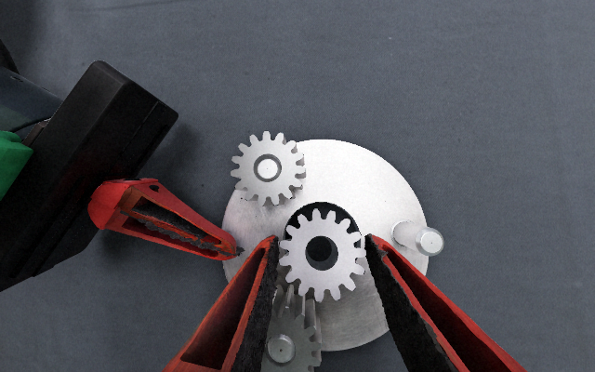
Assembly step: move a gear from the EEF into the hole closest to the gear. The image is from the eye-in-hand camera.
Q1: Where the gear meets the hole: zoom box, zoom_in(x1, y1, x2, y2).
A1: zoom_in(230, 180, 380, 330)
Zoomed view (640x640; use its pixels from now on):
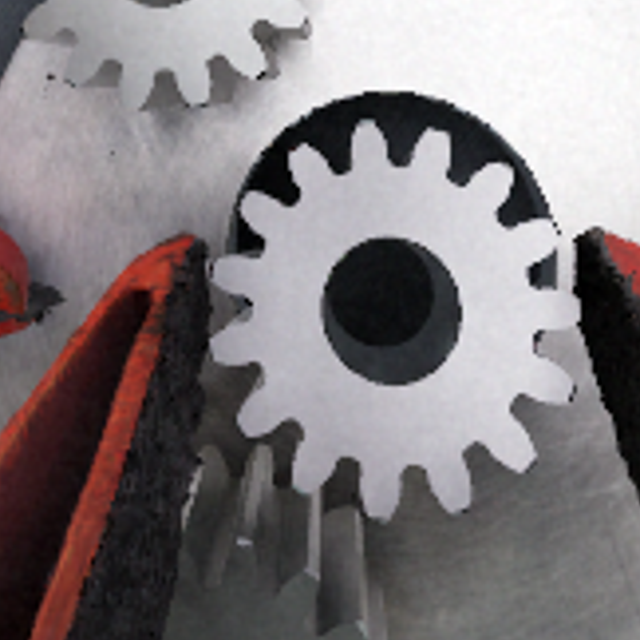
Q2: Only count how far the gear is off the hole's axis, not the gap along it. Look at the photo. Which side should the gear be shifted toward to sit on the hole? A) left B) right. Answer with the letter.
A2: B
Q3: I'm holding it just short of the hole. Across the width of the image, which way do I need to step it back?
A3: To the right.
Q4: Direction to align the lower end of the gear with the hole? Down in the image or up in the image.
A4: up
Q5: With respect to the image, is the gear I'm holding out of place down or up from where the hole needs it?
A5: down
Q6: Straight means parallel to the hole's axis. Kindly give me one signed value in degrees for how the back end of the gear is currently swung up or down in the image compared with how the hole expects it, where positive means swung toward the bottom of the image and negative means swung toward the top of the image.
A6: -10°
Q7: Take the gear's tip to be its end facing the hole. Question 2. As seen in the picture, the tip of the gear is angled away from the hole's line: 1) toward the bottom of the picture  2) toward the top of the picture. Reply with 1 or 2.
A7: 1
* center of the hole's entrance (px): (390, 256)
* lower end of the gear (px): (380, 290)
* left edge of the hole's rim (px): (227, 254)
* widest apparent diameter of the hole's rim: 335 px
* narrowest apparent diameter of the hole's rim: 320 px
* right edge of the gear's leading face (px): (530, 293)
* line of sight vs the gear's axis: 5°
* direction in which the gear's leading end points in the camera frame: [0.07, 0.26, 0.96]
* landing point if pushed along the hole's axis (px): (376, 276)
